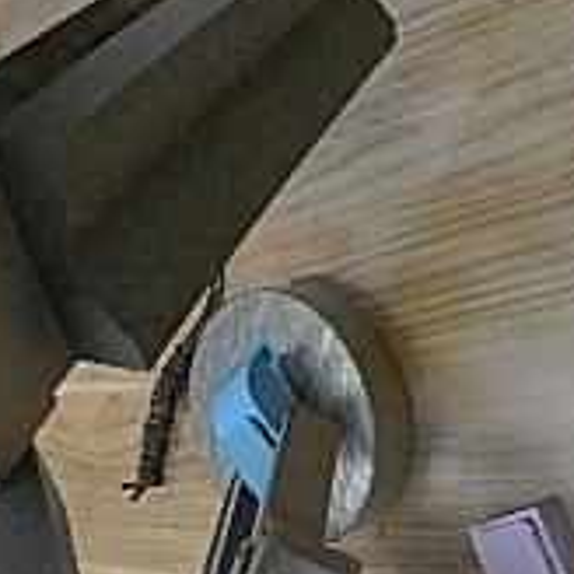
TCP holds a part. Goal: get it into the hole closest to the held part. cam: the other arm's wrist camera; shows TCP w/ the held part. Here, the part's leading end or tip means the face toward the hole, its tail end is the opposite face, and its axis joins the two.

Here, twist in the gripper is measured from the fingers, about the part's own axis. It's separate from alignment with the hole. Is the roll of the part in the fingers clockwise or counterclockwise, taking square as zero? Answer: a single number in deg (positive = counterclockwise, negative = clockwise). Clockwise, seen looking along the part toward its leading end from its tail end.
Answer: -2
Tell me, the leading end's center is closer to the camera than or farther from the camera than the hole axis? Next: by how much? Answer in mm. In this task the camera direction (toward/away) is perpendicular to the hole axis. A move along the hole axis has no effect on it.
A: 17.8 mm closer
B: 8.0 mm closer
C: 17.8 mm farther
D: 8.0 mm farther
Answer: A
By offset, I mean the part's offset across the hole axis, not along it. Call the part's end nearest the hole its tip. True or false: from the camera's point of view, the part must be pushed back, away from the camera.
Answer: True
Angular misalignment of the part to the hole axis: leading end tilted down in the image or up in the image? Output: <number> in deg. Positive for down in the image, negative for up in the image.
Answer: -16
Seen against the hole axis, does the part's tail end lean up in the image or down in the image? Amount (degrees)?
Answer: Down, 16 degrees
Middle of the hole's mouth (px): (271, 421)
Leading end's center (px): (279, 419)
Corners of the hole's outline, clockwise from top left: (265, 343), (327, 454), (279, 496), (221, 390)
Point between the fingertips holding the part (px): (286, 449)
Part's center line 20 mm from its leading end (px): (246, 439)
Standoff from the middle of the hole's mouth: 12.7 mm
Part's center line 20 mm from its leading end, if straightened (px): (242, 425)
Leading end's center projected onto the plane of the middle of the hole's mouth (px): (300, 415)
